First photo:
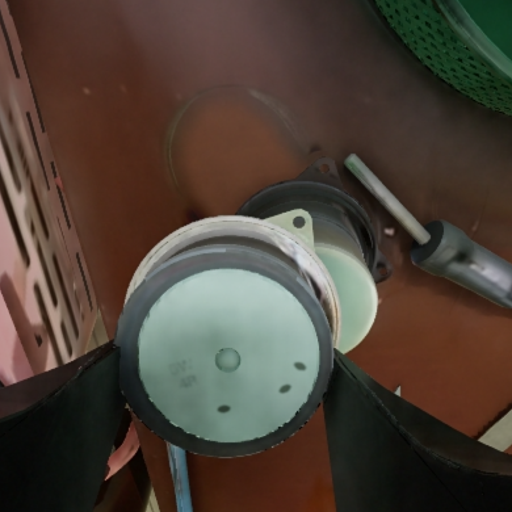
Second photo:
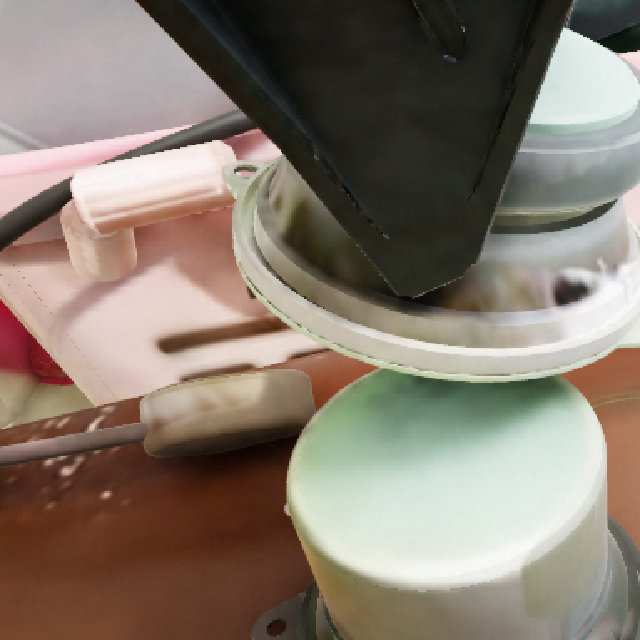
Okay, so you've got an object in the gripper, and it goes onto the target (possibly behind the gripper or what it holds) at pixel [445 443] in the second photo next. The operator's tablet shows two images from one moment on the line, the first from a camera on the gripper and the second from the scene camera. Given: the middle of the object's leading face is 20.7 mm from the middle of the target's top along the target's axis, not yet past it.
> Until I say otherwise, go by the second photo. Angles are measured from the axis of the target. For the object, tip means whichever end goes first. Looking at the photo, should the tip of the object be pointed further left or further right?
It should be pointed further right.
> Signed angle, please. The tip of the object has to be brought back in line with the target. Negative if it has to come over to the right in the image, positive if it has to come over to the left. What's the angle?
-14.6°
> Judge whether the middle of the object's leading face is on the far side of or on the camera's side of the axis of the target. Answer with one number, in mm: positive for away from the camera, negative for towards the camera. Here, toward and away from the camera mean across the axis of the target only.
+29
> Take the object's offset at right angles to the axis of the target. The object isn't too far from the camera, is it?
Yes, it is.
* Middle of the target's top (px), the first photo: (308, 310)
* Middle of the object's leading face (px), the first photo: (232, 321)
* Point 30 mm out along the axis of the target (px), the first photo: (315, 355)
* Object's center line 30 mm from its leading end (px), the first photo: (228, 353)
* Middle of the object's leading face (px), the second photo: (451, 250)
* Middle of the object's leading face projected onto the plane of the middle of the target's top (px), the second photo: (464, 337)
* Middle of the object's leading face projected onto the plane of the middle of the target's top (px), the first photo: (236, 293)
